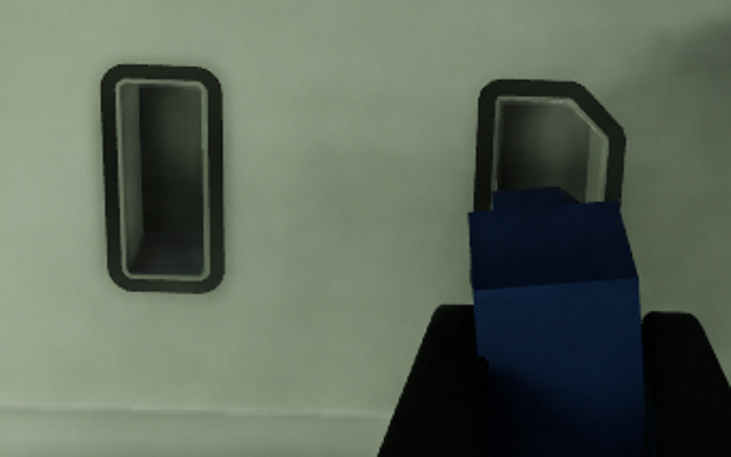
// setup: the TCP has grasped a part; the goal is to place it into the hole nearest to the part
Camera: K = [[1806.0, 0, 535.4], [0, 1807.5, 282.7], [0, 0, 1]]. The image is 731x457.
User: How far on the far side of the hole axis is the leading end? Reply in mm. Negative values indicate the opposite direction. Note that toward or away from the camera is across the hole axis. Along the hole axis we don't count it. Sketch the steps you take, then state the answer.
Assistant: Leading end at (543, 276), hole at (548, 193)
Gap along the axis ≈ 19.0 mm
Pushed straight in, it lands at (530, 198)
Its miss has a component of 1.7 px further from the camera
Scale that way ≈ 9.54 px/mm
Offset = 1.7 / 9.54 = 0.2 mm
So: +0.2

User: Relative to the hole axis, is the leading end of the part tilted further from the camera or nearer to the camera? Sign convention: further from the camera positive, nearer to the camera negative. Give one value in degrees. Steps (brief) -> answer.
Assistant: If it were straight, the part would be seen about 24° from end-on
It's seen about 23° from end-on
Its back end leans 24 - 23 = 1° nearer to the camera, so its leading end points further from the camera
So: +1

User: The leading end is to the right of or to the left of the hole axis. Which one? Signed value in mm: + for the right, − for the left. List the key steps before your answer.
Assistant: Leading end at (543, 276), hole at (548, 193)
Gap along the axis ≈ 19.0 mm
Pushed straight in, it lands at (530, 198)
Its miss has a component of 18.0 px to the left
Scale that way ≈ 10.23 px/mm
Offset = 18.0 / 10.23 = 1.8 mm
So: -1.8

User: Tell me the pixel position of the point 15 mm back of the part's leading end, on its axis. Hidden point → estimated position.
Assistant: (554, 349)

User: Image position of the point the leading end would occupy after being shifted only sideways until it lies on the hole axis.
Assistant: (562, 270)
